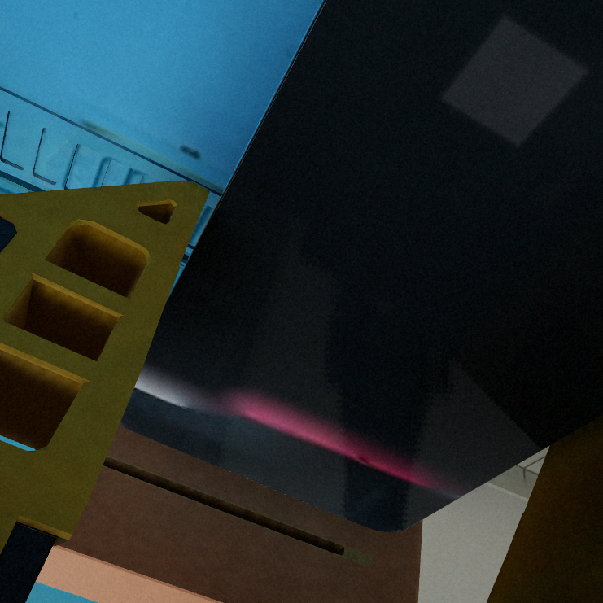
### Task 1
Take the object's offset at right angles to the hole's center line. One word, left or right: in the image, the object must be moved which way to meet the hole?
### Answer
right

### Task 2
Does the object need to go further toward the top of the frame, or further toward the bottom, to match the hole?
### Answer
Further toward the top

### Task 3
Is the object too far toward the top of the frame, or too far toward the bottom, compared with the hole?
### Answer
Too far toward the bottom
